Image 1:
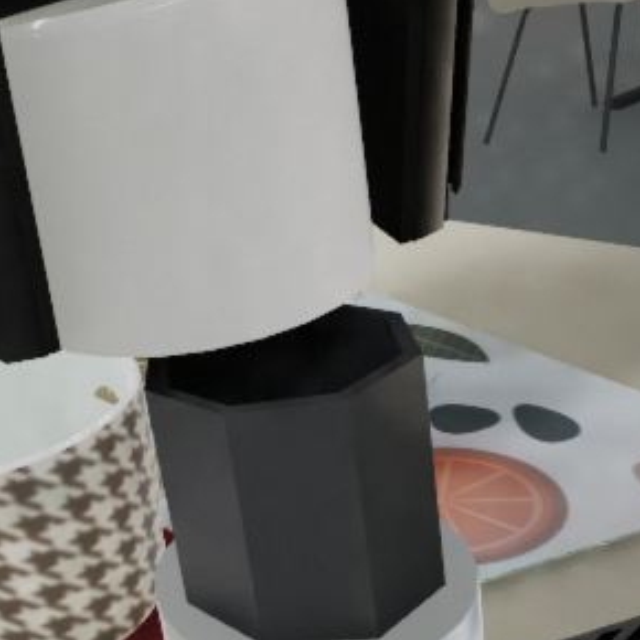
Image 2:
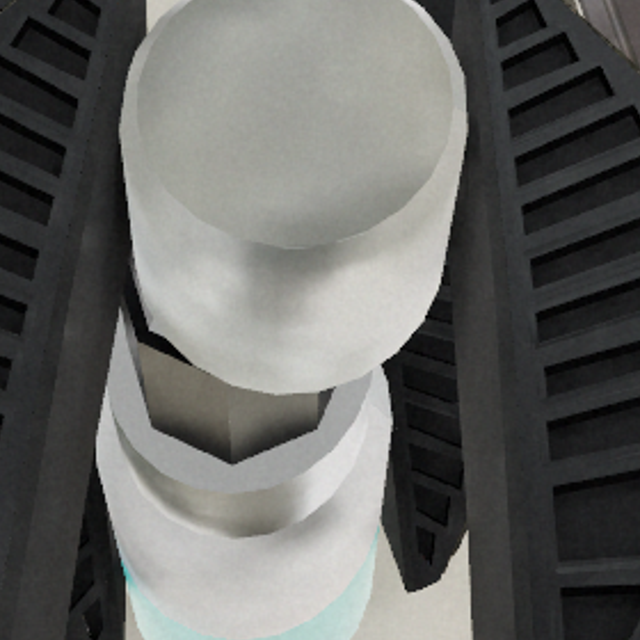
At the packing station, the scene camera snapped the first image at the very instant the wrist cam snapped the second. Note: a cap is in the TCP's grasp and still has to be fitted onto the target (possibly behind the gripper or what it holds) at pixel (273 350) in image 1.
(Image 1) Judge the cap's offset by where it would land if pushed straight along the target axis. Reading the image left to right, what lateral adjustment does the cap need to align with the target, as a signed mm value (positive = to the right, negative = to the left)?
+5.9 mm

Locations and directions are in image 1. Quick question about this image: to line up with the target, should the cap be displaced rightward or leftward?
It should be displaced rightward.

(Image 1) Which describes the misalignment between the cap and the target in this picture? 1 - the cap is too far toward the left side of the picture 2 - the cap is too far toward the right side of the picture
1
